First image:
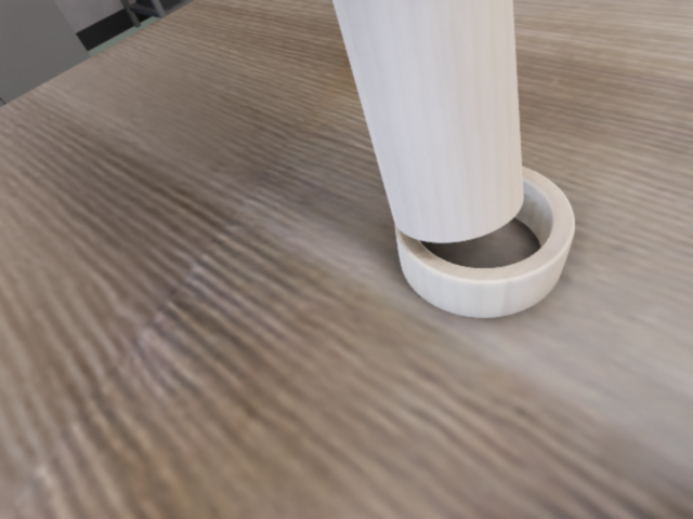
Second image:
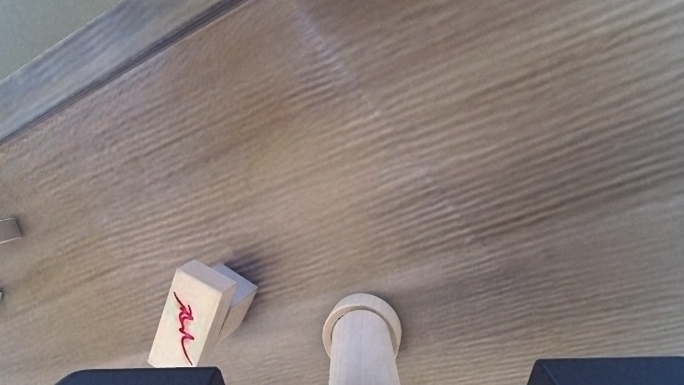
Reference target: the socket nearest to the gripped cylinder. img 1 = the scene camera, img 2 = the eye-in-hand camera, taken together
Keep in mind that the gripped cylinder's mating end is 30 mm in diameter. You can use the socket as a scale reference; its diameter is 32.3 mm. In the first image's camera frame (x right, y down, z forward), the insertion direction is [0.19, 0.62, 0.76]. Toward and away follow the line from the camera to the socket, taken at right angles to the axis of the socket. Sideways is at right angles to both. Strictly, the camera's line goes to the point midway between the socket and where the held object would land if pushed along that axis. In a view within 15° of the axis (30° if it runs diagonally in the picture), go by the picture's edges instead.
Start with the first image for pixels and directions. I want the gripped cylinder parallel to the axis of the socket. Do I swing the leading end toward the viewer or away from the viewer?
Away
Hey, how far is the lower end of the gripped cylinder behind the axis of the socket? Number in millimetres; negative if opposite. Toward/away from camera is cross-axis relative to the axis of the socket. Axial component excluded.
-2.0
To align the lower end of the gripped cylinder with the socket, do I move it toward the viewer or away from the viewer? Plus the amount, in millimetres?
2.0 mm away
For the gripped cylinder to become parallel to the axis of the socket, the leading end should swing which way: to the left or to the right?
Left
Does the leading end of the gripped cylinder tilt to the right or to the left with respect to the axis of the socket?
Right
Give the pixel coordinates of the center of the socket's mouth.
[480, 213]
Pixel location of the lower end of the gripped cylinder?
[455, 203]
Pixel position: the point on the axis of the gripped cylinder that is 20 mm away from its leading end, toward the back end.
[442, 124]
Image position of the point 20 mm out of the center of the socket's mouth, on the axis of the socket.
[485, 147]
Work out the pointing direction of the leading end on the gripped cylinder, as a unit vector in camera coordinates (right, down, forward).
[0.29, 0.76, 0.58]
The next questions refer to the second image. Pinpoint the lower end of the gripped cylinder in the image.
[360, 336]
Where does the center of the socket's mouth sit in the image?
[359, 341]
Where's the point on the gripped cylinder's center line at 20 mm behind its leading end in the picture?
[362, 359]
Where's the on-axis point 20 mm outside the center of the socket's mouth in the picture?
[350, 362]
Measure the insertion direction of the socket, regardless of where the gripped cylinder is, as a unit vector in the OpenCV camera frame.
[0.26, -0.14, 0.95]
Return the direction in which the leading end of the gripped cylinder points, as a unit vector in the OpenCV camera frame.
[0.02, -0.16, 0.99]
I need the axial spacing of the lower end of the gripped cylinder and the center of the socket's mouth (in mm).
5.3
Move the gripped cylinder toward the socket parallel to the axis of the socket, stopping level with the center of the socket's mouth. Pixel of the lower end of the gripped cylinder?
[363, 331]
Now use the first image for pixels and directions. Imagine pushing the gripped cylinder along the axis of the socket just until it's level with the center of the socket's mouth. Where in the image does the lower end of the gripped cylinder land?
[455, 219]
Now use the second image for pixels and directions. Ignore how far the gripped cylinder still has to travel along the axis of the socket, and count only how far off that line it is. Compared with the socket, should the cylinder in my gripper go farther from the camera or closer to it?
It should go farther from the camera.
